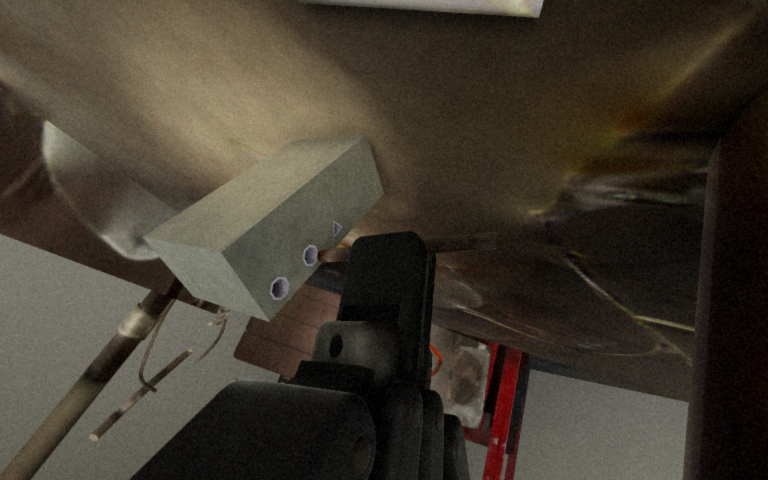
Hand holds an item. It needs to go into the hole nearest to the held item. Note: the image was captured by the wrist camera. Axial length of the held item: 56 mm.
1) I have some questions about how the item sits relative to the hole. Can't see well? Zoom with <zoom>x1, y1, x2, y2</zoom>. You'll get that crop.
<zoom>280, 190, 380, 290</zoom>
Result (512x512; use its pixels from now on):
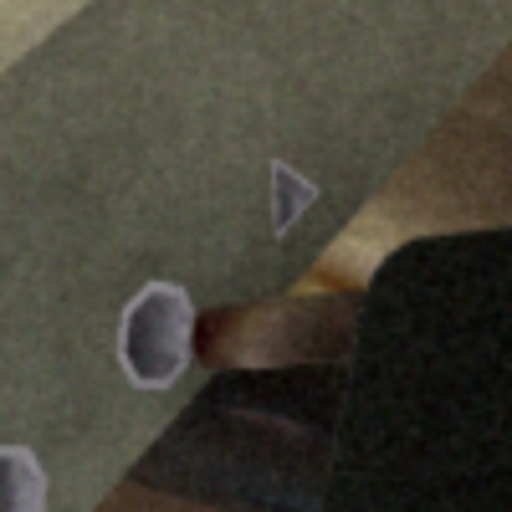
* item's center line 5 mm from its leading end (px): [275, 332]
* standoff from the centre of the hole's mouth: 1 mm
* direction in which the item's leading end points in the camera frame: [-0.89, 0.09, 0.45]
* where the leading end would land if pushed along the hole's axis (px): [195, 335]

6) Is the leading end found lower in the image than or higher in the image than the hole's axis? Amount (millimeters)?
0 mm

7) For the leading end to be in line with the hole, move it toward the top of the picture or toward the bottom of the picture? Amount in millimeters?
0 mm
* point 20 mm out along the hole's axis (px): [412, 376]

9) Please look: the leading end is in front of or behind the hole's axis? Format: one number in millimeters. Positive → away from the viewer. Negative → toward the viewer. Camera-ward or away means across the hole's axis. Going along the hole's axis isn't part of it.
3

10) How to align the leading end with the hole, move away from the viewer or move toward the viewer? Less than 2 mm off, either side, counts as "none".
toward

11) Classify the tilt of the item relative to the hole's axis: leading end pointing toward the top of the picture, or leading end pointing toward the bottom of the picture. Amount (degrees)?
down, 11°
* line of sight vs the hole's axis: 46°
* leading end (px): [212, 337]
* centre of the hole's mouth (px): [158, 336]
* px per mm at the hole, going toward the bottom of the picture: 15.8
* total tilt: 12°
